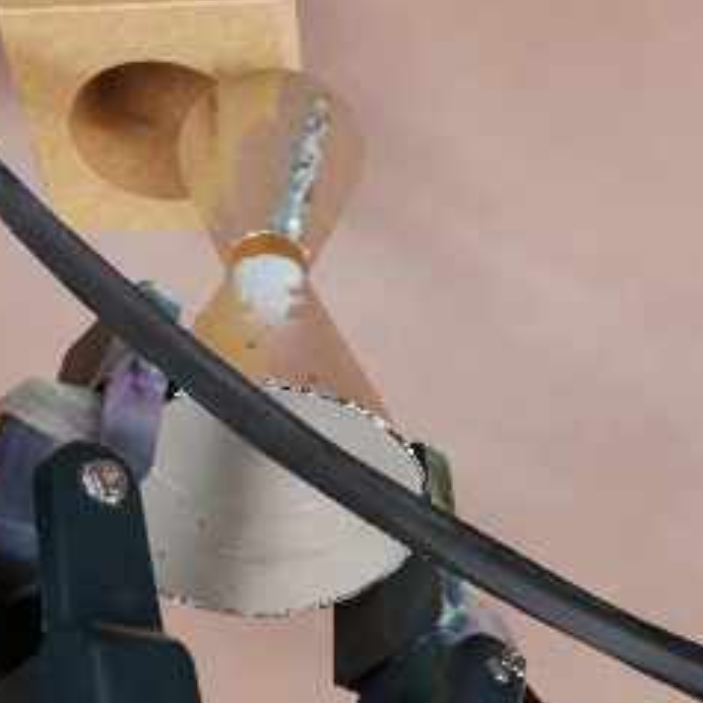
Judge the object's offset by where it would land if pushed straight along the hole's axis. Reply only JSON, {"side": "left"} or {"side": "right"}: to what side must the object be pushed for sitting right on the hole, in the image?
{"side": "left"}
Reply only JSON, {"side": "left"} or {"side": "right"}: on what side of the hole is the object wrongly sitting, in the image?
{"side": "right"}
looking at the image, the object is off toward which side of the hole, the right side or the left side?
the right side
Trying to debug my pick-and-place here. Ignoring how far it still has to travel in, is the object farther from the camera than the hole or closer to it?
Closer
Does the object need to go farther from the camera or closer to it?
Farther from the camera, by 5 mm.
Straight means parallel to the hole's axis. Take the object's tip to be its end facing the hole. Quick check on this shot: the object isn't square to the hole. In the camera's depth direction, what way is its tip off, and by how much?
Away from the camera, 17°
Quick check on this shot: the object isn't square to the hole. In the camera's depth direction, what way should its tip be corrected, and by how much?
Toward the camera, 17°
